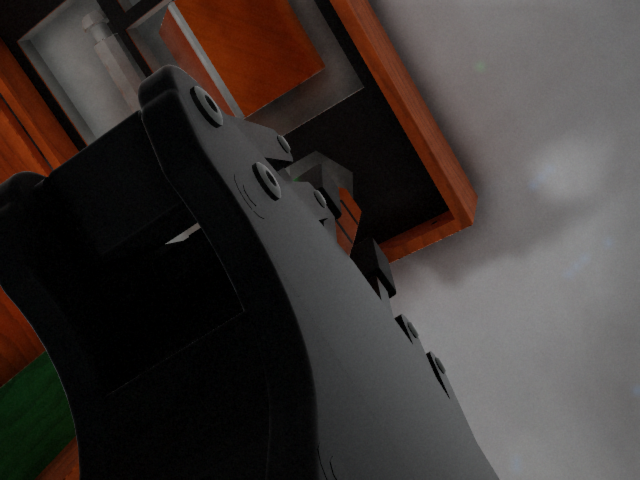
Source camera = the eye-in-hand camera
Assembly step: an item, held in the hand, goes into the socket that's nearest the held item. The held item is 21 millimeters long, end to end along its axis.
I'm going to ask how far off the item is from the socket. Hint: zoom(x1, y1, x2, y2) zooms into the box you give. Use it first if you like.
zoom(240, 70, 450, 280)
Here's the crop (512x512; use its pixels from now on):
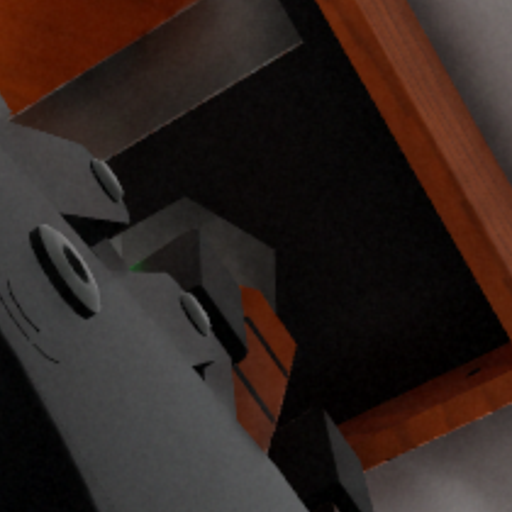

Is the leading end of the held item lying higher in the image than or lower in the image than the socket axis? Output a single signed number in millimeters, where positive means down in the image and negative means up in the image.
-1

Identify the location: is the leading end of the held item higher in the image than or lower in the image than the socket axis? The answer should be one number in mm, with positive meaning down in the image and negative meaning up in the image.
-1

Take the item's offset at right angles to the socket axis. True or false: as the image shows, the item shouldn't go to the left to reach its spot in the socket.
False

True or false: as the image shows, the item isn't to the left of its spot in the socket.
True

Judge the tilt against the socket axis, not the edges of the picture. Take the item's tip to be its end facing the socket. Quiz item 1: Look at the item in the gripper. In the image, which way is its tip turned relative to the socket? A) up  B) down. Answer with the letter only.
A
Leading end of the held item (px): (210, 350)
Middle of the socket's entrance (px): (189, 295)
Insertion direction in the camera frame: [0.26, -0.37, 0.89]
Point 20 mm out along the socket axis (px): (131, 362)
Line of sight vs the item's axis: 30°
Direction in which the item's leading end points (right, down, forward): [0.18, -0.49, 0.85]
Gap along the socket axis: 18 mm
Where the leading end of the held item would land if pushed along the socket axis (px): (255, 290)
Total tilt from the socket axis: 9°
